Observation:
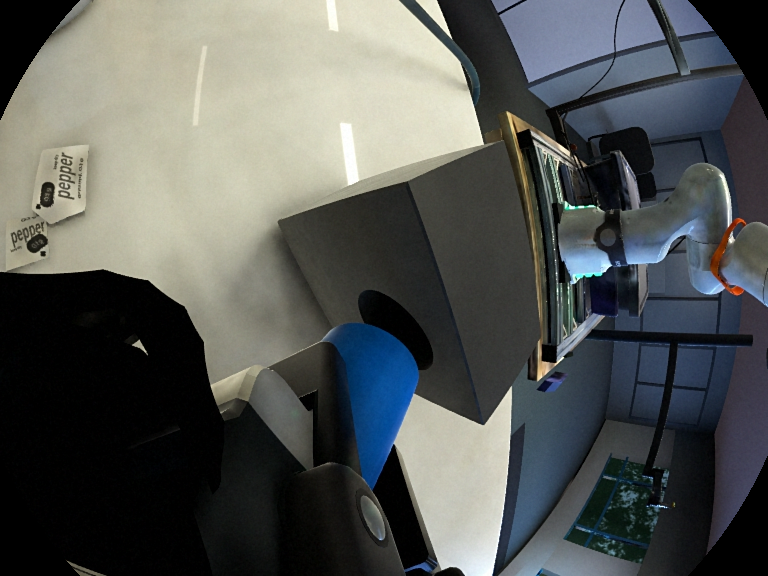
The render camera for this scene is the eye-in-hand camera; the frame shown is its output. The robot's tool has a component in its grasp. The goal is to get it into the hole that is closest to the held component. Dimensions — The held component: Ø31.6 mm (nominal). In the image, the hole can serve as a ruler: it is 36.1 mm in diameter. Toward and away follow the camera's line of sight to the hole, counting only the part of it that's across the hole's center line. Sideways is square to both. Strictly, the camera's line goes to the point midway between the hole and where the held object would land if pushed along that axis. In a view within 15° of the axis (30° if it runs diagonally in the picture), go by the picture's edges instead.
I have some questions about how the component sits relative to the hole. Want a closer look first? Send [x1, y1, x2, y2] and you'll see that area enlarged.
[240, 210, 500, 470]
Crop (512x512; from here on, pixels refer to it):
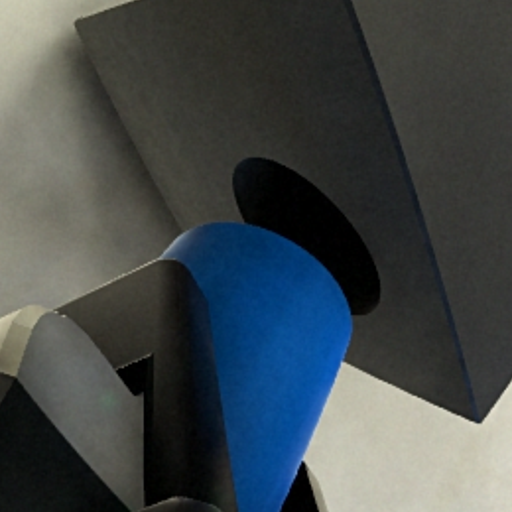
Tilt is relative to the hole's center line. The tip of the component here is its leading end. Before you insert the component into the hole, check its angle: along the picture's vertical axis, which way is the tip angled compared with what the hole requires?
Up
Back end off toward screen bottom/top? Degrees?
Toward screen bottom, 12.4°
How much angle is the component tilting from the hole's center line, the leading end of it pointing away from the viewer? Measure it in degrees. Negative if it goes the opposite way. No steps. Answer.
25.5
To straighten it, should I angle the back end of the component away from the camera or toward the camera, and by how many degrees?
Away from the camera, 25.5 degrees
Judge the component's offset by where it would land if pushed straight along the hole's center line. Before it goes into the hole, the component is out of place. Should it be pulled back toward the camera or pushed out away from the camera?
Pushed out
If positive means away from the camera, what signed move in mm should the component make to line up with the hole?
+8.8 mm
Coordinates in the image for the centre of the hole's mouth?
[301, 240]
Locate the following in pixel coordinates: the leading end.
[255, 303]
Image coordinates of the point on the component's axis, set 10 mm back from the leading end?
[228, 347]
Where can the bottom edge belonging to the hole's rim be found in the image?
[368, 313]
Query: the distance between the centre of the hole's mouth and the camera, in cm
10.4 cm
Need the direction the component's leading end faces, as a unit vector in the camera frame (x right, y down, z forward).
[0.35, -0.45, 0.82]
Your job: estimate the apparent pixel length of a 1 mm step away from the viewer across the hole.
2.3
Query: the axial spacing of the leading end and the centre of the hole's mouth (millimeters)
17.2
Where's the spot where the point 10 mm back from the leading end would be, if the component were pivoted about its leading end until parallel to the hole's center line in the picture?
[207, 344]
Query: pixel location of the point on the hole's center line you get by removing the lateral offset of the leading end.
[232, 301]
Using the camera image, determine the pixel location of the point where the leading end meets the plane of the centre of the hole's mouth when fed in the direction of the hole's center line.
[328, 237]
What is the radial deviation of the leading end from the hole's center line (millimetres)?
9.2
